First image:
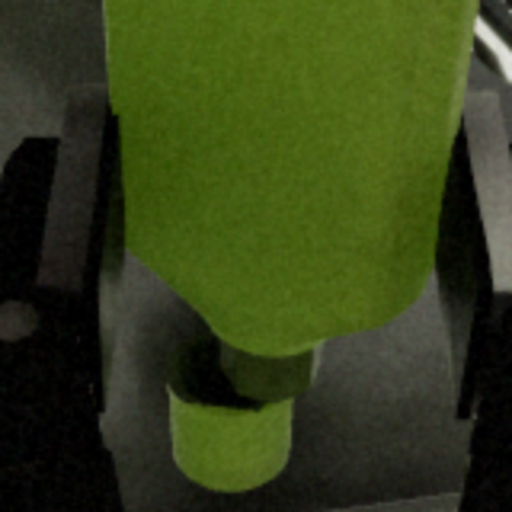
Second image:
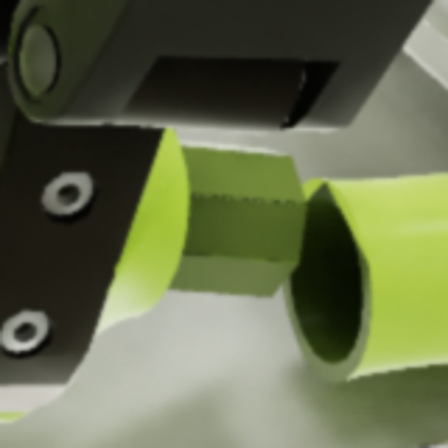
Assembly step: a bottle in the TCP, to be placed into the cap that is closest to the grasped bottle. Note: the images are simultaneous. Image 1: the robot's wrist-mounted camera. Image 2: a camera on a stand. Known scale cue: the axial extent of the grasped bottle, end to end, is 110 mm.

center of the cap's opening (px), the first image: (231, 370)
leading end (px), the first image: (270, 362)
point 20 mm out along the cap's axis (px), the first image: (231, 264)
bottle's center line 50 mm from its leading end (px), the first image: (281, 113)
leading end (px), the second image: (267, 222)
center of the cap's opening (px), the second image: (325, 280)
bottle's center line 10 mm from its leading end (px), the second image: (175, 214)
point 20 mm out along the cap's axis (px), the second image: (132, 301)
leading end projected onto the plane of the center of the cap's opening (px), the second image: (308, 218)
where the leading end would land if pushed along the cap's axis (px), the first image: (270, 384)
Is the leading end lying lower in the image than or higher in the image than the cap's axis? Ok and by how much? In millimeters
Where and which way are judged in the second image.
higher, 6 mm
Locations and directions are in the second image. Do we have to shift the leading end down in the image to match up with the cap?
yes
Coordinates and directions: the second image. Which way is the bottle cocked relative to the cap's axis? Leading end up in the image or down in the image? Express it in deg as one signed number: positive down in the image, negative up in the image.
9.1
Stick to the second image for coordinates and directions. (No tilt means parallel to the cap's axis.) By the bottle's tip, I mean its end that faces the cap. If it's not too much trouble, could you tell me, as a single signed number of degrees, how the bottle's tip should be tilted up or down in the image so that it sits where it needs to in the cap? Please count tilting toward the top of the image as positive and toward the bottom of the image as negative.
+9.1°
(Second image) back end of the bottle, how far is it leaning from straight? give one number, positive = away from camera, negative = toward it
-6.5°
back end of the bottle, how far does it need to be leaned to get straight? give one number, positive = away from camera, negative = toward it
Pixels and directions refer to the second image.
+6.5°
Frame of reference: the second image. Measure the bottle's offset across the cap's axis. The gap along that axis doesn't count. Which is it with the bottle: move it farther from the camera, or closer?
Move it closer to the camera, 2 mm.
